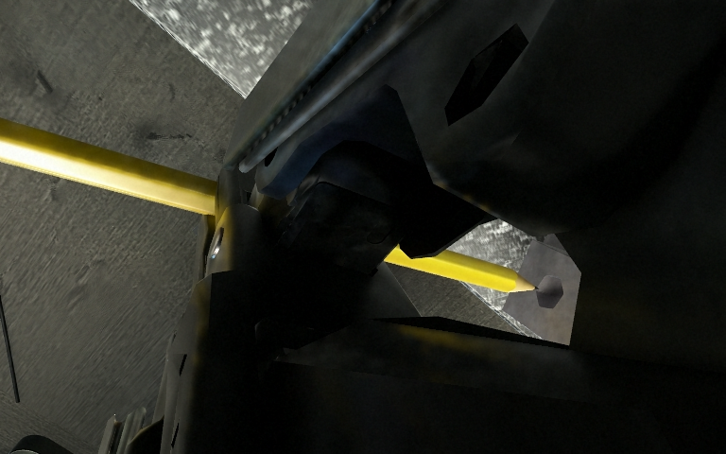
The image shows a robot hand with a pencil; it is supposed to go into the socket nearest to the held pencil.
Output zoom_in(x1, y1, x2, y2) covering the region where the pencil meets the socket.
zoom_in(470, 230, 610, 370)
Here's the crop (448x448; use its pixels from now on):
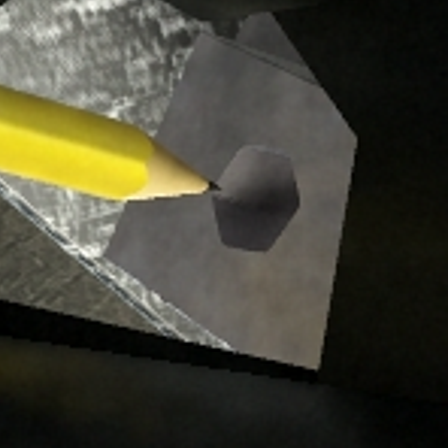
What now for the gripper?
Tilt the pencil's tail end 7 deg away from the camera, pivoting on its leading end. Move the pencil 3.1 mm towards the camera. Then slide it straight in.
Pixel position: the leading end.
(221, 189)
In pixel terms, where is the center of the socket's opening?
(254, 198)
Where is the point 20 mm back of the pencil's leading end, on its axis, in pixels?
(86, 152)
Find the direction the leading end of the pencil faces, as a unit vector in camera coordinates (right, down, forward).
[0.82, 0.24, 0.52]
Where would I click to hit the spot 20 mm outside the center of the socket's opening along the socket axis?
(103, 152)
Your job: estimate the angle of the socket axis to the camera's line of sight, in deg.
45 deg
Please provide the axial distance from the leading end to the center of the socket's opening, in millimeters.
1.6 mm
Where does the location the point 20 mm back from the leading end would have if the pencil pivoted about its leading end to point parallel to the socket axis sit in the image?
(70, 143)
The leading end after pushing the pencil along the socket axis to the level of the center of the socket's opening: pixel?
(232, 193)
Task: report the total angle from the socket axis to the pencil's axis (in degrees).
7 deg
